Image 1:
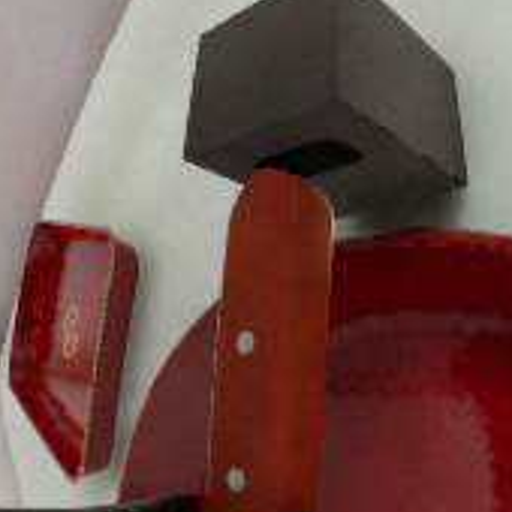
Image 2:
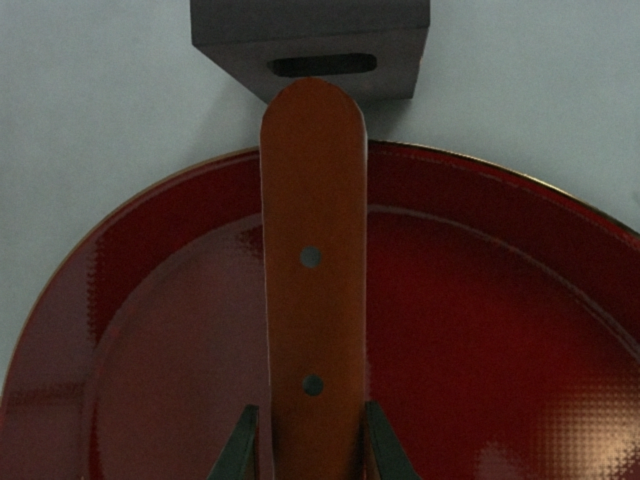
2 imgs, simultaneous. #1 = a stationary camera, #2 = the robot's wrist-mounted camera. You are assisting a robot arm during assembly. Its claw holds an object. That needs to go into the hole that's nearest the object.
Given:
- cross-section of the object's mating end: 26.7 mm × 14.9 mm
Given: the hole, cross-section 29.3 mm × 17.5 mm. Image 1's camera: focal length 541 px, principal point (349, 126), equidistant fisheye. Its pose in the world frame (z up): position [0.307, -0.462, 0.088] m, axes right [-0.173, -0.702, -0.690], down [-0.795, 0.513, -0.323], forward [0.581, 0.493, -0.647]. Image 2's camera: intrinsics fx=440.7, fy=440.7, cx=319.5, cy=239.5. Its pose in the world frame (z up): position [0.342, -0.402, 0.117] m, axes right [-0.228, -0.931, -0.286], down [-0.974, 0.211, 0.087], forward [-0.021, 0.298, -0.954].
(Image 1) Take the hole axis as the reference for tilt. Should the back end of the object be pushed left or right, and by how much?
Right, 3°

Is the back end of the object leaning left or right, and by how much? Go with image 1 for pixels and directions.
Left, 3°

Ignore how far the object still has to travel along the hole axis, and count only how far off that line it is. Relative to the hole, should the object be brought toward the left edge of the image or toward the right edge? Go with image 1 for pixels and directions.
It should be brought toward the right edge.

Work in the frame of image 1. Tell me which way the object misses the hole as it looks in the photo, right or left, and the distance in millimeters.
Left, 6.4 millimeters

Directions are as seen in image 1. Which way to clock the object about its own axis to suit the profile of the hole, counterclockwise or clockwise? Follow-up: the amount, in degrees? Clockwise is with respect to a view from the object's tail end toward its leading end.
0 deg

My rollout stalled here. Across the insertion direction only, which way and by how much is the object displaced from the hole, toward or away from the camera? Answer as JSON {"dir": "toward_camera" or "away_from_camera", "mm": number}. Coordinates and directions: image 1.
{"dir": "toward_camera", "mm": 5.1}

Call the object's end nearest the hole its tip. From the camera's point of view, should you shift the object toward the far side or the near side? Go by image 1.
The far side

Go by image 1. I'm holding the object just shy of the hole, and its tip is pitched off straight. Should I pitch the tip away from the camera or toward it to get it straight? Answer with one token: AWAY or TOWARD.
TOWARD

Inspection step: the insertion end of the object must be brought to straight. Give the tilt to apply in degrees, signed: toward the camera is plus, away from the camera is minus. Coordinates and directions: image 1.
4°

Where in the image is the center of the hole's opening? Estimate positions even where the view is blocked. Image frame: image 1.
(307, 161)

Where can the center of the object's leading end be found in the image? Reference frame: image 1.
(283, 179)

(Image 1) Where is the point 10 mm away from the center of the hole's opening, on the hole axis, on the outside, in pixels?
(307, 196)

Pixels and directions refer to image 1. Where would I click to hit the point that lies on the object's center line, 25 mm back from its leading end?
(274, 274)

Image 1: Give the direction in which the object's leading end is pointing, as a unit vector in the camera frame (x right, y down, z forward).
[0.03, -0.85, 0.53]

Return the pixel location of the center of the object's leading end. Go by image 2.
(313, 87)

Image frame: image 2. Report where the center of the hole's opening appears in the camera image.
(322, 66)

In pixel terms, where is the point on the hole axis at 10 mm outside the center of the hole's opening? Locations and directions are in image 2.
(323, 104)

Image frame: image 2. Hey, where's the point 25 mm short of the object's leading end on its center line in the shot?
(314, 185)

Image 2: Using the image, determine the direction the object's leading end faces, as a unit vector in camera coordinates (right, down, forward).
[-0.02, -1.00, 0.00]

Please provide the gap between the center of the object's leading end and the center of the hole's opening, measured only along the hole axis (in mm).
7.5

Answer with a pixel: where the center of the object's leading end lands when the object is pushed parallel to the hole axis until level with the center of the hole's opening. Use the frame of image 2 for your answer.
(312, 57)

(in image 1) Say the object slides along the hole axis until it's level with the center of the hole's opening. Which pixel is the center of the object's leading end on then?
(284, 153)
